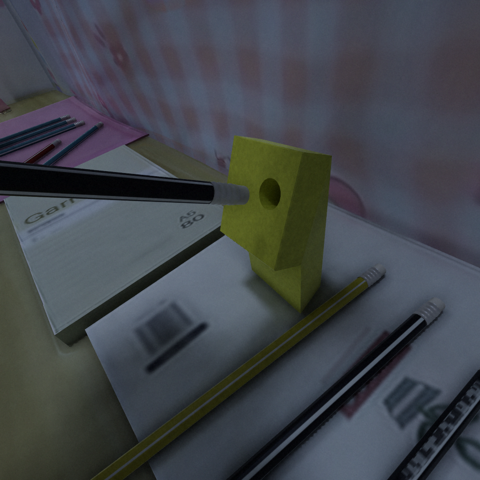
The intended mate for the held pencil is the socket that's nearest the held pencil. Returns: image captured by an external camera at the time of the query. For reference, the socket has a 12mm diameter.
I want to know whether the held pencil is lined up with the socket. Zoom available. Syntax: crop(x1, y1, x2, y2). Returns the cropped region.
crop(160, 60, 330, 230)
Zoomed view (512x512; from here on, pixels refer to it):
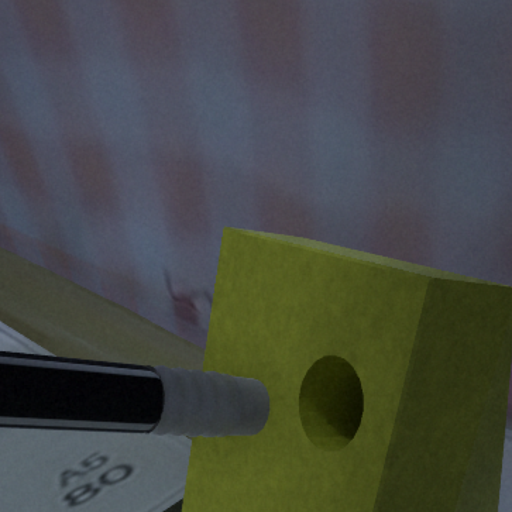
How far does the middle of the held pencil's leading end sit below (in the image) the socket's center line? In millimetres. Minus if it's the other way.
0.3
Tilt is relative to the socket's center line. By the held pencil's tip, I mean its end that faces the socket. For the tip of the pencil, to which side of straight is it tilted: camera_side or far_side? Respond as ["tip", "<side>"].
["tip", "far_side"]
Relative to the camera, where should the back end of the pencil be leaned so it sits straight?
Away from the camera
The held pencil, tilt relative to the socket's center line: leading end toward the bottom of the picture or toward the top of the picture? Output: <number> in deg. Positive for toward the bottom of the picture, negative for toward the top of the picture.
3.7
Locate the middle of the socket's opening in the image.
(329, 403)
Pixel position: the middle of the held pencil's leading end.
(255, 407)
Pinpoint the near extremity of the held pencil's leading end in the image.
(274, 407)
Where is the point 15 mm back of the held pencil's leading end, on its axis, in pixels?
(147, 399)
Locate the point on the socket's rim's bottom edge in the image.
(329, 452)
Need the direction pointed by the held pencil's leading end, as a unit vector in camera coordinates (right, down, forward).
[0.78, -0.05, 0.62]
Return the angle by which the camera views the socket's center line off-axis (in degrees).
47.4
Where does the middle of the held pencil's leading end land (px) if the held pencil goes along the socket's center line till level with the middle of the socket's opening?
(330, 406)
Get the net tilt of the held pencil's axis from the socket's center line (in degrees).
4.2
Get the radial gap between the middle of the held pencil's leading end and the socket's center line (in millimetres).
0.4
